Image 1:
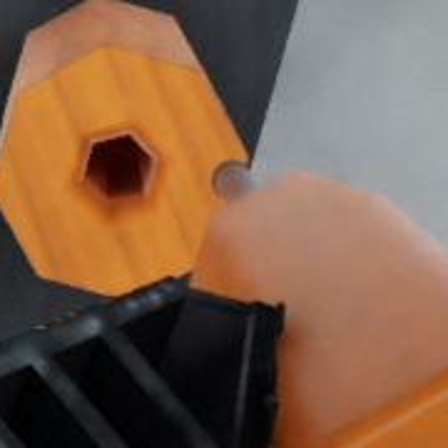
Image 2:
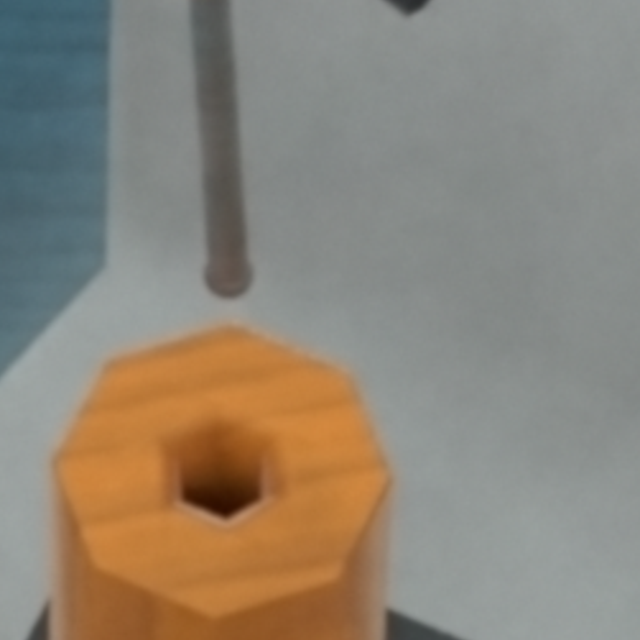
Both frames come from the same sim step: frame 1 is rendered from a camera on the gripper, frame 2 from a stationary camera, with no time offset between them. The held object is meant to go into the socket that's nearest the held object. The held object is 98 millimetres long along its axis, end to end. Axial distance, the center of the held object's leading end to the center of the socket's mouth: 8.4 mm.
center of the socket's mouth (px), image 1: (119, 173)
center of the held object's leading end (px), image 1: (230, 177)
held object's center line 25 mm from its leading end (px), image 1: (262, 226)
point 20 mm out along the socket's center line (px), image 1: (126, 222)
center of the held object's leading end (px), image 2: (229, 288)
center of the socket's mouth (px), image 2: (222, 467)
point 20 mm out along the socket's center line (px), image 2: (227, 319)
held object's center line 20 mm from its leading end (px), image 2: (219, 131)
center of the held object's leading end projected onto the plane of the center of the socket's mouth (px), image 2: (227, 349)
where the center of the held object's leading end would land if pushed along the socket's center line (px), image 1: (222, 159)
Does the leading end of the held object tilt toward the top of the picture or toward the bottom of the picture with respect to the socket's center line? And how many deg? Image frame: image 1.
3.2 degrees down
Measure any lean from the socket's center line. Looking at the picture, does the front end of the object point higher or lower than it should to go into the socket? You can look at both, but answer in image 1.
lower
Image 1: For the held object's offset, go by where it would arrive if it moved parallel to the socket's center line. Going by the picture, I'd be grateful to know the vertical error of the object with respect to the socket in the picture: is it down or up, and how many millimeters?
Up, 1.2 mm
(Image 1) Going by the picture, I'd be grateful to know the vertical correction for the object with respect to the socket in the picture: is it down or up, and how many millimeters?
Down, 1.2 mm
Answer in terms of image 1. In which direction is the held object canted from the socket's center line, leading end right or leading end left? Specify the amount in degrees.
0.4 degrees left
